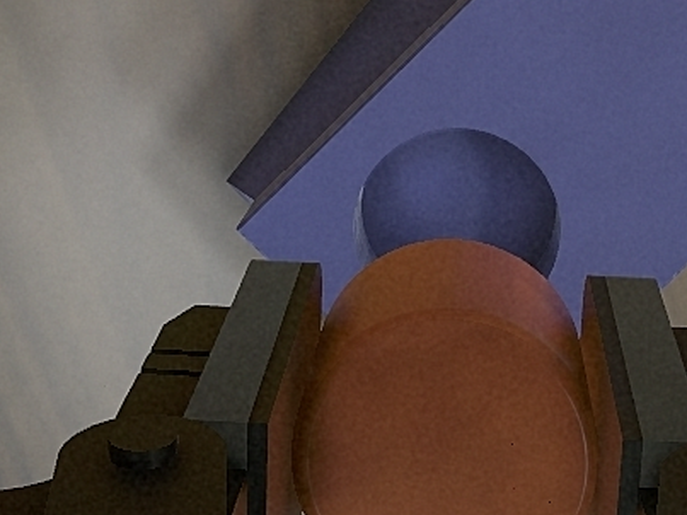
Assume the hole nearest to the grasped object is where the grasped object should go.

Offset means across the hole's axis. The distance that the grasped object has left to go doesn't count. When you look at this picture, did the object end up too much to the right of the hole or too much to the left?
right
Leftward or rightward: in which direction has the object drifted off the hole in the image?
Rightward
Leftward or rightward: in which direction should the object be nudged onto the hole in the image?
Leftward
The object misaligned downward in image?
No
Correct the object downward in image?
Yes
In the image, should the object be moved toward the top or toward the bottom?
Bottom
